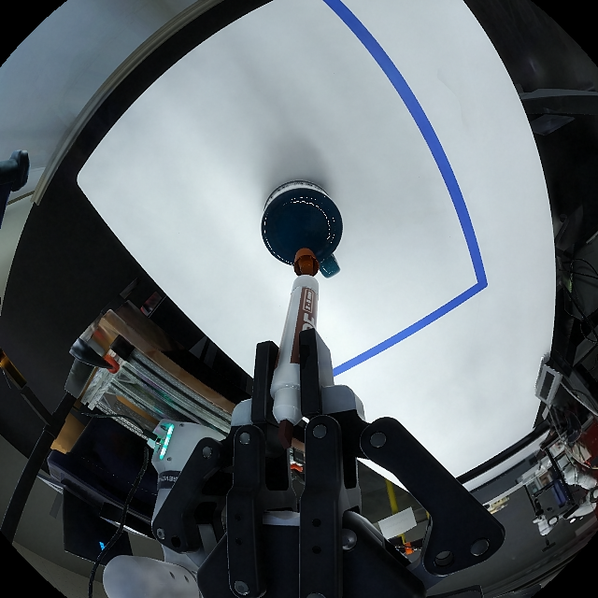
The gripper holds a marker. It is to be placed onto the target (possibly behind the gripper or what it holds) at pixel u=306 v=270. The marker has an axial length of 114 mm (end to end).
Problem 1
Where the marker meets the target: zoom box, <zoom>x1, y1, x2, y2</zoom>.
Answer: <zoom>260, 230, 360, 330</zoom>
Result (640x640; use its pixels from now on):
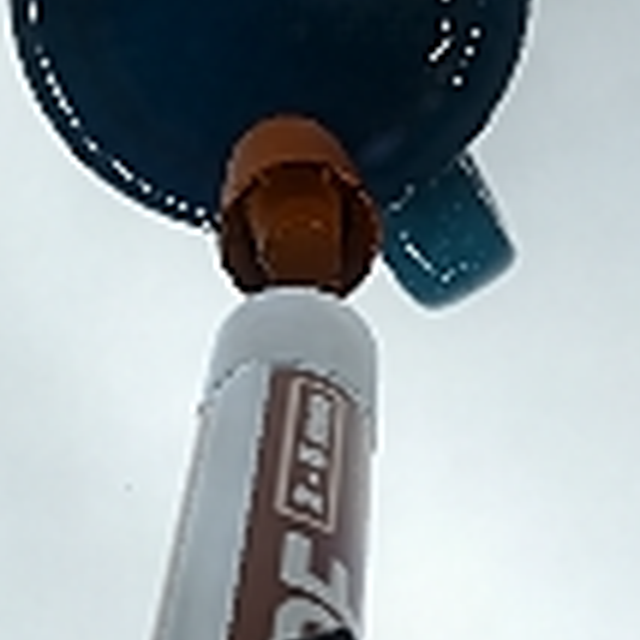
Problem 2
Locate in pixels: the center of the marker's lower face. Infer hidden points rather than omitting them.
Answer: x=295, y=360
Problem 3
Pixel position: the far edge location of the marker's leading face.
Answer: x=307, y=432
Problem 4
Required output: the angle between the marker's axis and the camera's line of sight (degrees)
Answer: 29°
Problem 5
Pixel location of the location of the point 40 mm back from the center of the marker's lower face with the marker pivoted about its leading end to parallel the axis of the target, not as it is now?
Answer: x=324, y=566
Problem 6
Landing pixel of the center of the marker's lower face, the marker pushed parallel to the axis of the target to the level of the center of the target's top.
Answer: x=289, y=319
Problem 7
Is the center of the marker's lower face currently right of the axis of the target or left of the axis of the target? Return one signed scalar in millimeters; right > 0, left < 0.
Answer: -2.4
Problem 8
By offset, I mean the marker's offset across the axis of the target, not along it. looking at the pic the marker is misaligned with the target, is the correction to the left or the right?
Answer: to the right
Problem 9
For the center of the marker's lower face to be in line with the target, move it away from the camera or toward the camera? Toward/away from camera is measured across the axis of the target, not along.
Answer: toward
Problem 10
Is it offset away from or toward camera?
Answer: Away
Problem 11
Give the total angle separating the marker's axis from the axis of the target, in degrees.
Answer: 8°
